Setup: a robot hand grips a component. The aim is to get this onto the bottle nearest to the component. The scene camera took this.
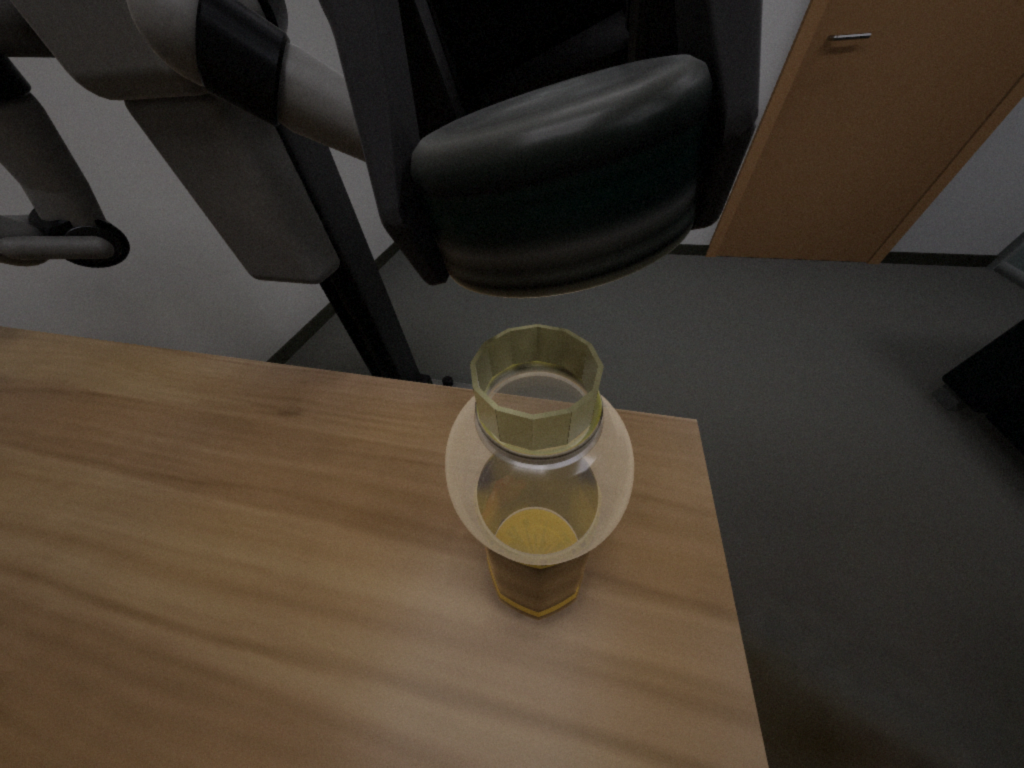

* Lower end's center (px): (559, 232)
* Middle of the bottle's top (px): (535, 364)
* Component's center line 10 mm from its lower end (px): (551, 167)
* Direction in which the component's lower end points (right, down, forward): [0.24, 0.67, 0.70]
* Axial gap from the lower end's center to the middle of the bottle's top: 35.4 mm
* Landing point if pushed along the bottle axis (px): (551, 372)

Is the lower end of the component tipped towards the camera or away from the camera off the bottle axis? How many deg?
1° towards

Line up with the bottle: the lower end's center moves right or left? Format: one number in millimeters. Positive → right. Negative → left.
-4.4

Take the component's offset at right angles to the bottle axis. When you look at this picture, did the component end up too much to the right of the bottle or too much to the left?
right

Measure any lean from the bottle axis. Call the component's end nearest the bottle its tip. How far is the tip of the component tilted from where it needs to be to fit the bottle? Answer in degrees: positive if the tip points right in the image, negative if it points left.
+10°

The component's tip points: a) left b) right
b

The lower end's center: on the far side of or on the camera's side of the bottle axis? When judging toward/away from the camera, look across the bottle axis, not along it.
Camera's side

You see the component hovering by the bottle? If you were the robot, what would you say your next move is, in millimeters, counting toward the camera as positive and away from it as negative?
-2.6 mm
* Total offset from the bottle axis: 5.1 mm
